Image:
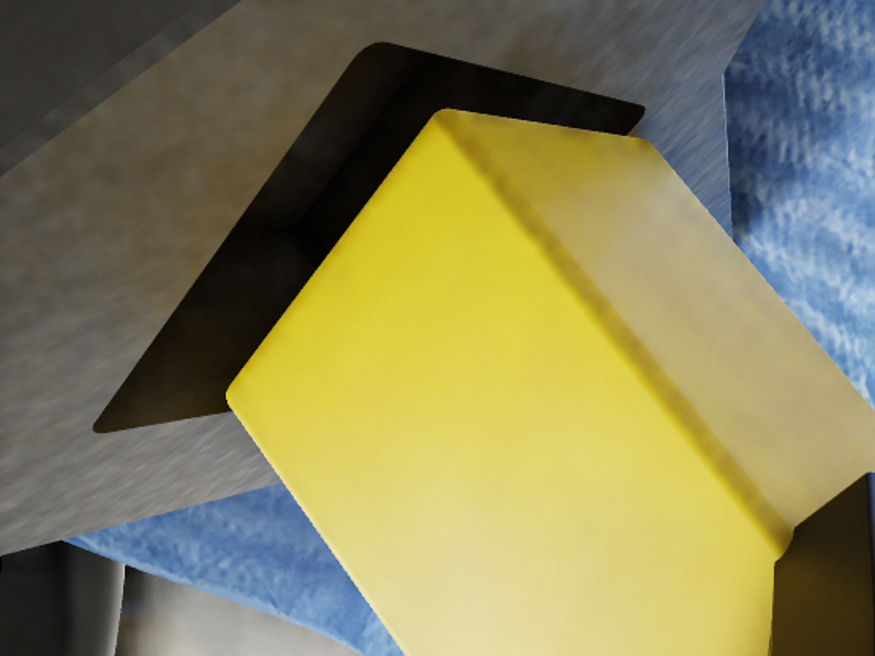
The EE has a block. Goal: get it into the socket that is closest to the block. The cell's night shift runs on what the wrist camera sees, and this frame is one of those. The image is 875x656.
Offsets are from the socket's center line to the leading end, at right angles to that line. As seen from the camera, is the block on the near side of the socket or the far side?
far
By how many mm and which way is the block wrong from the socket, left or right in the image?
3.0 mm right
